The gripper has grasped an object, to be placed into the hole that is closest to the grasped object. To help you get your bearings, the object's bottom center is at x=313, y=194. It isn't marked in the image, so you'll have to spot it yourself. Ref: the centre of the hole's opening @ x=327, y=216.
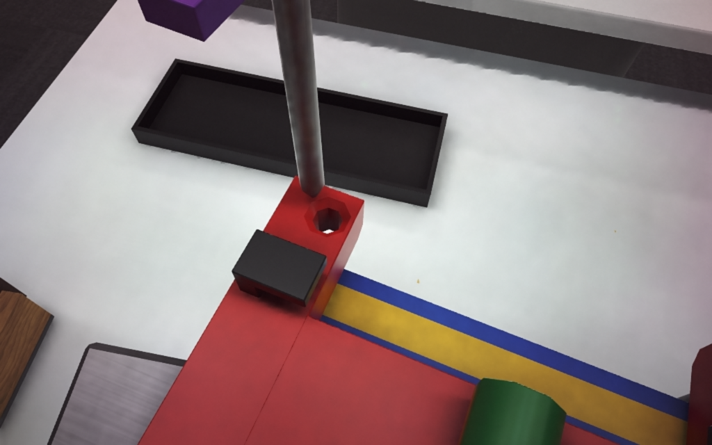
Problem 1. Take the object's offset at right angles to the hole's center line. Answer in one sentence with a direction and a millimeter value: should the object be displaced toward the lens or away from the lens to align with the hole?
It should be displaced 6.2 mm toward the lens.
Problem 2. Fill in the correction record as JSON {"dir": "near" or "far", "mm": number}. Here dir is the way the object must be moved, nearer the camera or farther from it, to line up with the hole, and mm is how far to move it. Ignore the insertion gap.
{"dir": "near", "mm": 6.2}
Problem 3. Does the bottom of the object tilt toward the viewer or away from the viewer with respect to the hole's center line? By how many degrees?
Toward, 1°
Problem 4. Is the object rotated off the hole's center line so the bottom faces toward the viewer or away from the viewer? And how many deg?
Toward, 1°
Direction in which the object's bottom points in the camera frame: [-0.01, 0.52, 0.85]
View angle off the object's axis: 35°
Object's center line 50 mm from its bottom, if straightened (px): x=298, y=40
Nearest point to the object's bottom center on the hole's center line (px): x=327, y=213
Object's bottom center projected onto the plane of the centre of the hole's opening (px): x=313, y=197
